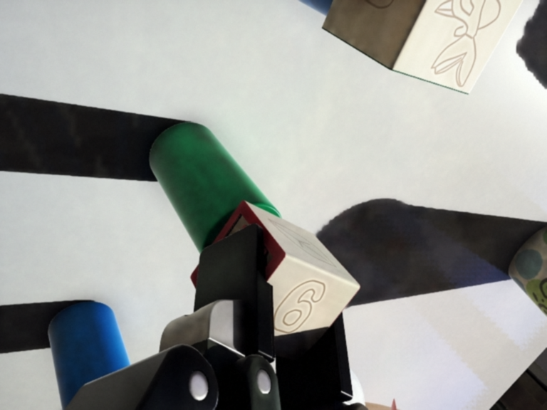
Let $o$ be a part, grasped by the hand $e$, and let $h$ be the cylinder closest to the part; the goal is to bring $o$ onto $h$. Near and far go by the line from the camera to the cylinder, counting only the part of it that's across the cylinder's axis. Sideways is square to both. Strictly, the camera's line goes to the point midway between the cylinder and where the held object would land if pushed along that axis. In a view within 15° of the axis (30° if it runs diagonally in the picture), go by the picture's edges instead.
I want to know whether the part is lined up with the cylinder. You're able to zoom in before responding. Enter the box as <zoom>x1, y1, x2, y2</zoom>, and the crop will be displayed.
<zoom>140, 170, 350, 380</zoom>
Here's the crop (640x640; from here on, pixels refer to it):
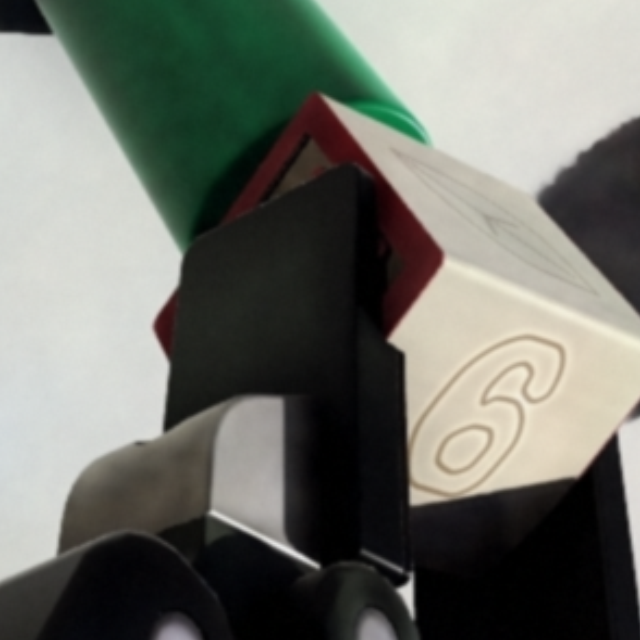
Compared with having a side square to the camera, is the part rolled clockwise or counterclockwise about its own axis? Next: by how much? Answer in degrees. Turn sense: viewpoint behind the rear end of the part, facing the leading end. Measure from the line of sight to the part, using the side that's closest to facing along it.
counterclockwise, 27 degrees
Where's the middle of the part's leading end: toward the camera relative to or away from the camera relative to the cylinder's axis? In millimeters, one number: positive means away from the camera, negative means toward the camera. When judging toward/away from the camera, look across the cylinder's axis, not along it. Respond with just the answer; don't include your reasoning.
0.5
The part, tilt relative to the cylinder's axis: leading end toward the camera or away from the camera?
away
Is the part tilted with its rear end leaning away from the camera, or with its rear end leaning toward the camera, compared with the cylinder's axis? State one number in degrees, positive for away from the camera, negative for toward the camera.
-7
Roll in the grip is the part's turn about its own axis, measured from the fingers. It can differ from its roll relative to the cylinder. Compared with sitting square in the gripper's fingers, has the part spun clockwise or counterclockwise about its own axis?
counterclockwise
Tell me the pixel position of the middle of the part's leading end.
(344,253)
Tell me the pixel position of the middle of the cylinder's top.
(318,214)
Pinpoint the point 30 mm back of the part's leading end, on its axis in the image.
(469,438)
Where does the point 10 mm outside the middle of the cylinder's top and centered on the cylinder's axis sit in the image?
(357,273)
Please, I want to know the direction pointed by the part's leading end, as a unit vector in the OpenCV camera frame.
[-0.40, -0.47, 0.78]
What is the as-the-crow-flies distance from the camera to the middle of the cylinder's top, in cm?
16.2 cm
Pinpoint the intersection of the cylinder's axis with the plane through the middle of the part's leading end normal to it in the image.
(342,250)
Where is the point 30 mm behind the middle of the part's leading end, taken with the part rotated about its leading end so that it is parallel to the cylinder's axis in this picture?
(482,460)
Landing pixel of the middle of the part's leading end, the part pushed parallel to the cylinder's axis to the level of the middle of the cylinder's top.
(320,217)
